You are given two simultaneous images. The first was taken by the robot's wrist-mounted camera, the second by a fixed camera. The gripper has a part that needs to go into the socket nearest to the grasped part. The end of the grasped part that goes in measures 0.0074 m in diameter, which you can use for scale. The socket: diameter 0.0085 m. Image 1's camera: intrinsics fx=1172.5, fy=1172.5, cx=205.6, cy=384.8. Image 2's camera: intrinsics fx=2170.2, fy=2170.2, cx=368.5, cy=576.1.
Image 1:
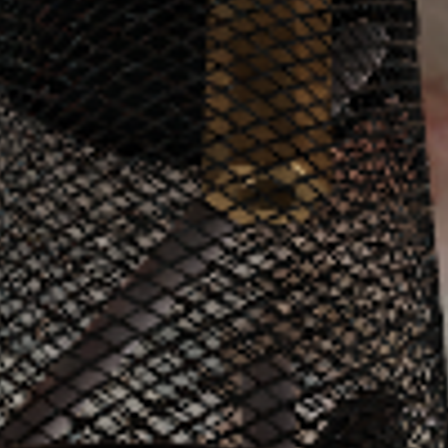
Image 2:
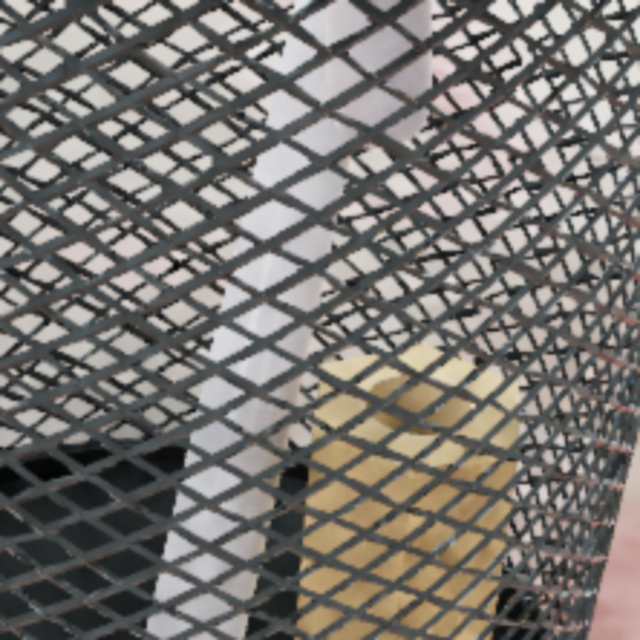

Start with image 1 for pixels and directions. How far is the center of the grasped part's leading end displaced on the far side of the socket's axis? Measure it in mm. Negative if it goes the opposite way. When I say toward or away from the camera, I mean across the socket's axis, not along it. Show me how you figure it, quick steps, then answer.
Image 1: leading end at [267, 352], socket at [266, 195]
Image 2: leading end at [380, 143], socket at [418, 404]
Let g be the gap along the axis, d the offset away from image 1's camera, and s the offset to the right in image 1
s ≈ 0.4 mm
In image 1 it looks 21.5 mm out along the axis: 0.86 g + 0.51 d = 21.5
In image 2 it looks -5.0 mm across the axis (right is positive): -1.0 d - 0.06 s = -5.0
Solving: g = 22.0 mm, d = 5.0 mm
Answer: 5.0
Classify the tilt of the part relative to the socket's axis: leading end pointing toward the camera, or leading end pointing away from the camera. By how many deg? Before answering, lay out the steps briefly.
Leading end at [267, 352]
10 mm back along its center line: [267, 422]
If it were straight, that would be at [266, 420]
The difference has a component of 2.4 px away from the camera
At about 2.52 px/mm, that's 2.4 / 2.52 = 1.0 mm
Its tail end leans asin(1.0 / 10) = 6° that way, so its leading end points toward the camera
Answer: 6 degrees toward
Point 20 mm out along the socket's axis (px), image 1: [264, 323]
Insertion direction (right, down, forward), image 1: [0.03, -0.93, 0.37]
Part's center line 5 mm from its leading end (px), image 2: [379, 79]
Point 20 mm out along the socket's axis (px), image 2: [445, 176]
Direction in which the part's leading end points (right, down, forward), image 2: [0.01, 0.78, 0.62]
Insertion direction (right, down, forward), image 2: [-0.08, 0.79, 0.61]
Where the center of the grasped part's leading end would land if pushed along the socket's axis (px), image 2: [356, 398]
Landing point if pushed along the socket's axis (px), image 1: [269, 212]
